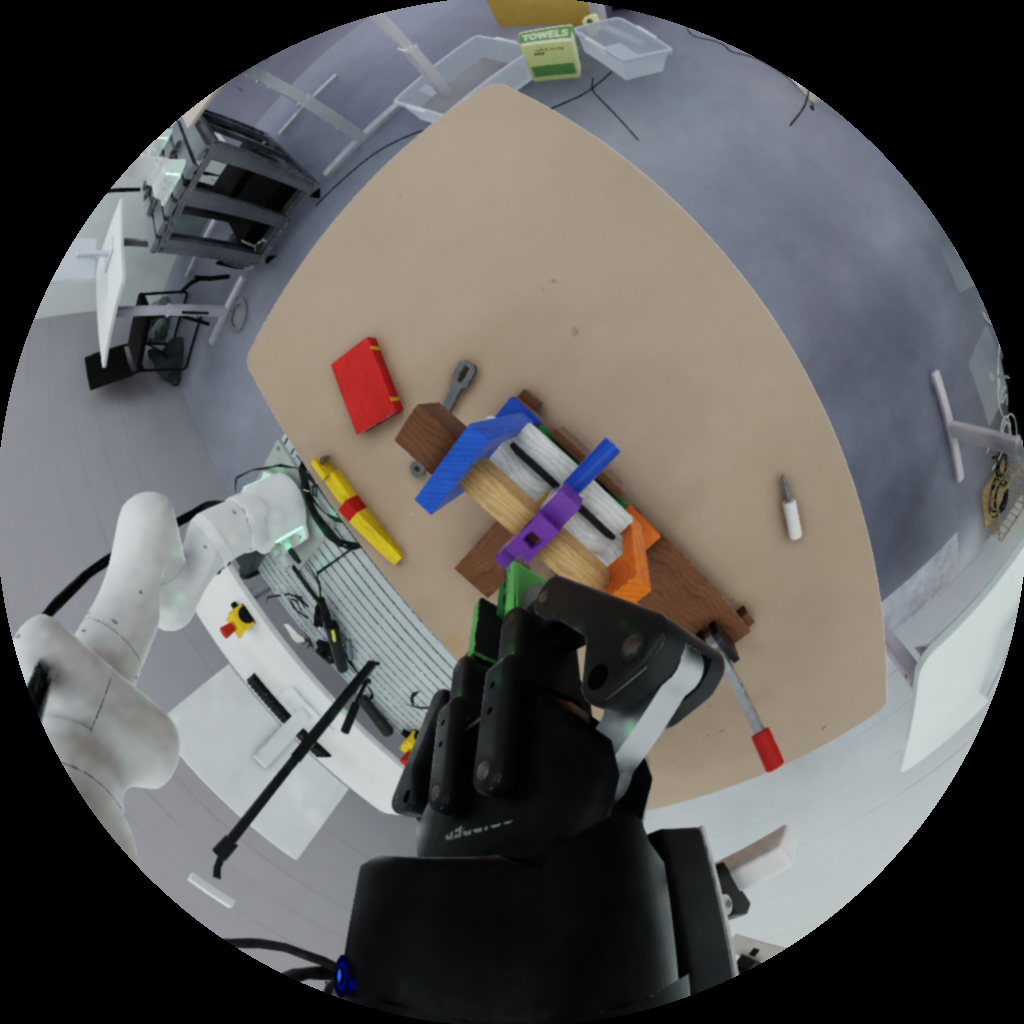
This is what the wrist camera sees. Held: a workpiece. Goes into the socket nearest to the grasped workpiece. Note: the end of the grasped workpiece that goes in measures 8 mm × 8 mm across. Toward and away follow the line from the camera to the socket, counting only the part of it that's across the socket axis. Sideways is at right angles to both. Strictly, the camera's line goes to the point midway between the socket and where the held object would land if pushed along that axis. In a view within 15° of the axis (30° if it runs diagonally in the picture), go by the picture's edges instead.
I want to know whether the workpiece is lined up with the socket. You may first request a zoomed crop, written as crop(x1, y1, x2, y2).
crop(480, 480, 580, 580)
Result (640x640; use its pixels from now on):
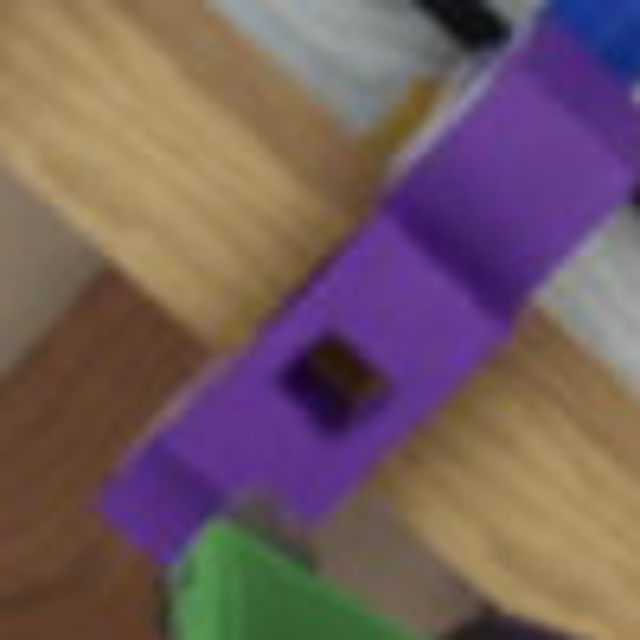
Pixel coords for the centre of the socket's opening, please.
(330, 388)
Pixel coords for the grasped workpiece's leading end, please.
(255, 514)
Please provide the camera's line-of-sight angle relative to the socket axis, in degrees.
27°
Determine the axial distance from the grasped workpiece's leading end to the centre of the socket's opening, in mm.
30 mm
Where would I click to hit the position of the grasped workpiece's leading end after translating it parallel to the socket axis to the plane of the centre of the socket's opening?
(330, 386)
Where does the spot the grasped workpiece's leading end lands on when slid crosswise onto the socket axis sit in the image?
(255, 517)
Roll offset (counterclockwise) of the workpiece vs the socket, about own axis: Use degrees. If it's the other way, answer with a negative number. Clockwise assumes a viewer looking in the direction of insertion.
-12
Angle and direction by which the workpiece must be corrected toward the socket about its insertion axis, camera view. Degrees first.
12° counterclockwise
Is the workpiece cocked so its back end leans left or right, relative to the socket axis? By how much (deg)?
Hard to tell from this view: somewhere between 0° and 36° right. A closer look or another angle would help.
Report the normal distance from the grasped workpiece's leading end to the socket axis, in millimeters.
0 mm
